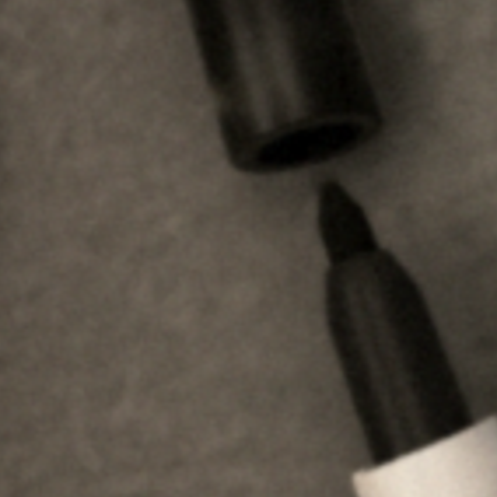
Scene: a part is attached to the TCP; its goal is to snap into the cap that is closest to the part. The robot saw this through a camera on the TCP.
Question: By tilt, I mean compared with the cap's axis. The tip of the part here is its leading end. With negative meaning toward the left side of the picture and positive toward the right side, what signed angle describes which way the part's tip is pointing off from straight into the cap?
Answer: -3°

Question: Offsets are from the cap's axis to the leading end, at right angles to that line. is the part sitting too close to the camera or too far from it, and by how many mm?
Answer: too close to the camera, 9 mm

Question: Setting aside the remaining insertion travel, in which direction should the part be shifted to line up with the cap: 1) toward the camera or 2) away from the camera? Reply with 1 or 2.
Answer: 2
